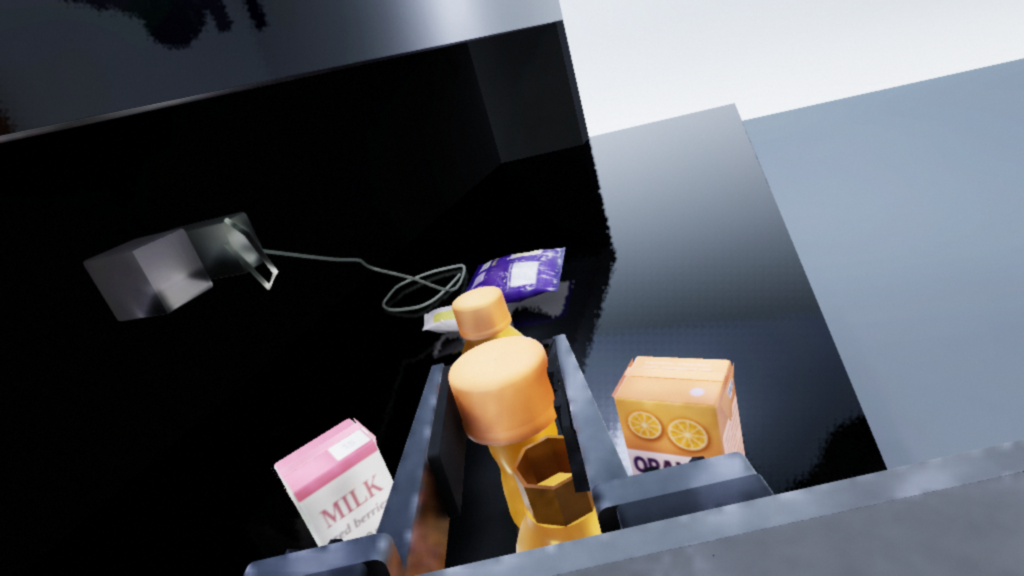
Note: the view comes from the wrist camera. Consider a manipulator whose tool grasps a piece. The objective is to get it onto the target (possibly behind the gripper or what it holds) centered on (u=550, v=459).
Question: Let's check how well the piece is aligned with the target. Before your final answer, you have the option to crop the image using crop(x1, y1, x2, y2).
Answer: crop(440, 270, 690, 520)
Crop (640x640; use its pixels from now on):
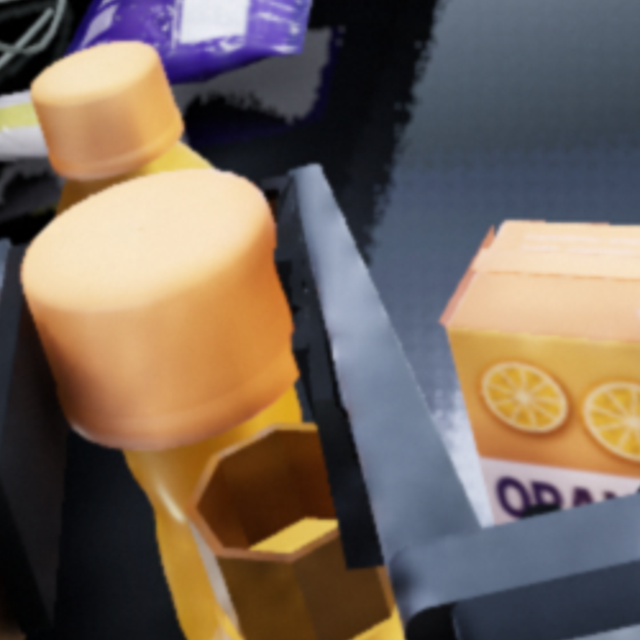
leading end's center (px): (185, 364)
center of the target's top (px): (281, 486)
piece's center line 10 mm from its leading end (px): (162, 295)
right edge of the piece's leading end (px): (307, 324)
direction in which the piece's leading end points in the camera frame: [0.27, 0.90, 0.35]
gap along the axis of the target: 21 mm
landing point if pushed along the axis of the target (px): (231, 501)
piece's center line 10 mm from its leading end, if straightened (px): (162, 296)

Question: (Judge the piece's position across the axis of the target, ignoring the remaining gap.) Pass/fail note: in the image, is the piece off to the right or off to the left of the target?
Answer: Off to the left

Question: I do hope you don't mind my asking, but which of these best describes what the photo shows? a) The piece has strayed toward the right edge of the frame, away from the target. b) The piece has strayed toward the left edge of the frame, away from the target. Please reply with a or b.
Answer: b
